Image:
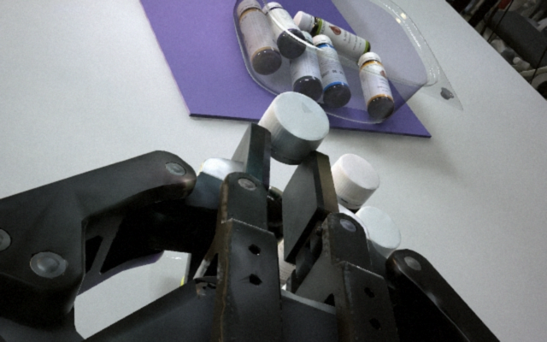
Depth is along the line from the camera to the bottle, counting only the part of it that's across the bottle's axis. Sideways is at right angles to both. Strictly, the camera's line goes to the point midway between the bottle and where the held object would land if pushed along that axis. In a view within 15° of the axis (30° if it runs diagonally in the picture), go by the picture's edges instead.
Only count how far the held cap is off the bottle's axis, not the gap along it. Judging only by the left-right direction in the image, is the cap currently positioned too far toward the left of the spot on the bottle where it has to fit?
Yes
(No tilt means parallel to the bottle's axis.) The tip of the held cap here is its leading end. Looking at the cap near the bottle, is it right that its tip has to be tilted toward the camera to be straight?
Yes
